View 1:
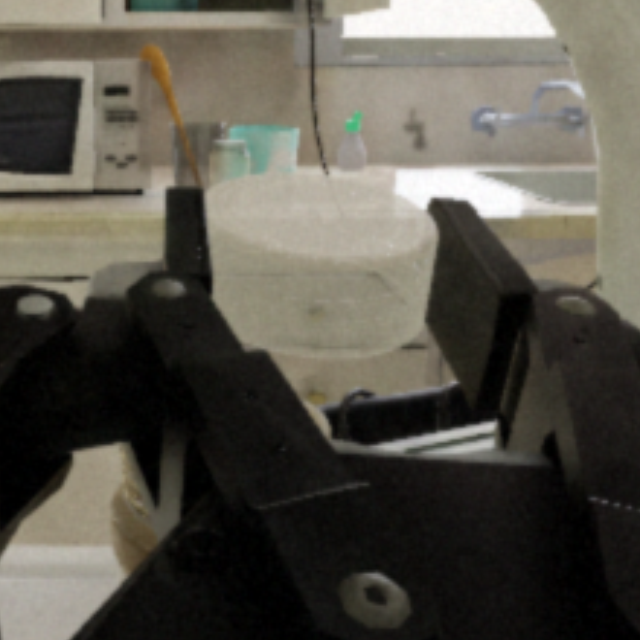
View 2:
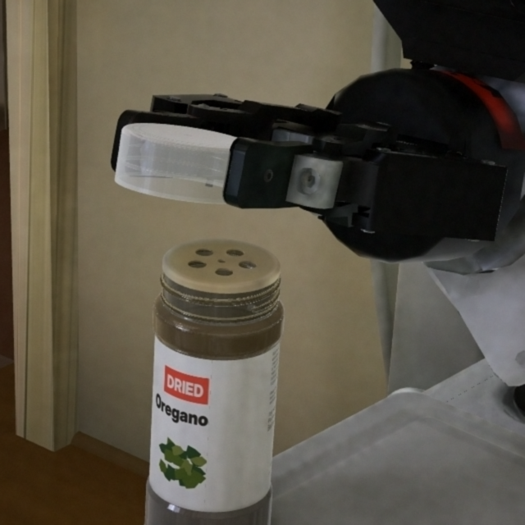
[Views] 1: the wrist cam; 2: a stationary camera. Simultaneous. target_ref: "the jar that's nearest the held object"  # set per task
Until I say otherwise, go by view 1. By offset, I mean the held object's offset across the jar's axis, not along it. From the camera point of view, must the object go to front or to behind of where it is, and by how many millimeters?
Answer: To front, 6.2 mm
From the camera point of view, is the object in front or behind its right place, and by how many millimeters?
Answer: Behind, 6.2 mm
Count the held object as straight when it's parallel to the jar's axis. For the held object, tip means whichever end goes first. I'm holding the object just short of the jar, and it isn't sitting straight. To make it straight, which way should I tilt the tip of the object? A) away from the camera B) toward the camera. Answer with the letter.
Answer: B
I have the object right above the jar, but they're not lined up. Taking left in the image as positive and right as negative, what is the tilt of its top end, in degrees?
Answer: -5°
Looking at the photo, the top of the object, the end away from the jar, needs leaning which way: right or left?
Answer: left
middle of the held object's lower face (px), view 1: [304, 298]
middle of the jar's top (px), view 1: [225, 418]
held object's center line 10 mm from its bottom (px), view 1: [310, 250]
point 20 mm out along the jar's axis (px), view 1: [224, 316]
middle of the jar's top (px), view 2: [221, 260]
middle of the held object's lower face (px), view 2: [180, 189]
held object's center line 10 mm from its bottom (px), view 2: [184, 159]
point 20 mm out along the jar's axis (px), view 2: [224, 205]
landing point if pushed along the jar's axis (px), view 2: [177, 250]
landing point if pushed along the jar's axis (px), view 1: [304, 409]
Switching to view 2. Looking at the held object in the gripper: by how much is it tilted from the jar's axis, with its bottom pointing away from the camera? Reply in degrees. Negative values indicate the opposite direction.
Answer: -13
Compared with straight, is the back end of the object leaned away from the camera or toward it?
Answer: Away from the camera
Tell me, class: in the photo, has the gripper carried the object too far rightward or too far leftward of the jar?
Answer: It has carried it too far leftward.
